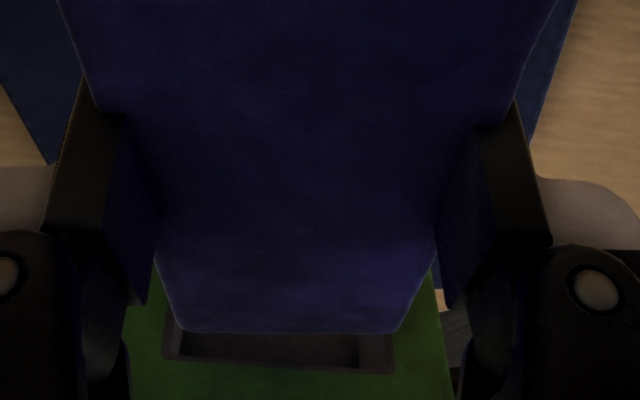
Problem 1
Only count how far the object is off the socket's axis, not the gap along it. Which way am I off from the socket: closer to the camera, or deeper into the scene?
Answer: Closer to the camera.

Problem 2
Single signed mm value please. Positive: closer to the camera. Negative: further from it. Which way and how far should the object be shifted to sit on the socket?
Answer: -1.9

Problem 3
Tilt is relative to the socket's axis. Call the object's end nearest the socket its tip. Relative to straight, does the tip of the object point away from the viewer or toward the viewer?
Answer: away

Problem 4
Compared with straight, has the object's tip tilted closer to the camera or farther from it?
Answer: Farther from the camera.

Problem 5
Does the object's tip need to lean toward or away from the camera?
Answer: It needs to lean toward the camera.

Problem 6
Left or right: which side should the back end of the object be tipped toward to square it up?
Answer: Right
